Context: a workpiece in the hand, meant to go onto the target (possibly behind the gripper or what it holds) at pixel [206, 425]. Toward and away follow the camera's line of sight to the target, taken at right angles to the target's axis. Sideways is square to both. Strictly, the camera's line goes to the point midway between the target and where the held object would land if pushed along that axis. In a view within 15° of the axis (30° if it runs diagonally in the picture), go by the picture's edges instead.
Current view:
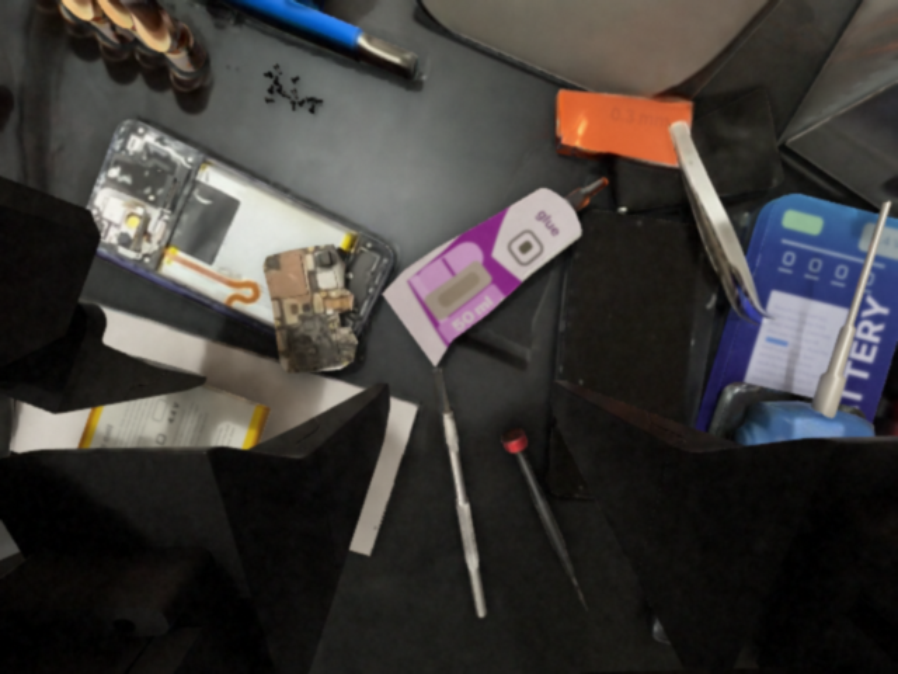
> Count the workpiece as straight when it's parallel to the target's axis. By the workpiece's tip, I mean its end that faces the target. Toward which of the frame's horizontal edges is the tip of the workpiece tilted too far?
Toward the bottom edge
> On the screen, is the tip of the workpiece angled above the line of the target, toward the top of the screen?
No
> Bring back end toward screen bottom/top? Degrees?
Toward screen bottom, 8°
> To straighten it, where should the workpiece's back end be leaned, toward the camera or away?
It should be leaned toward the camera.
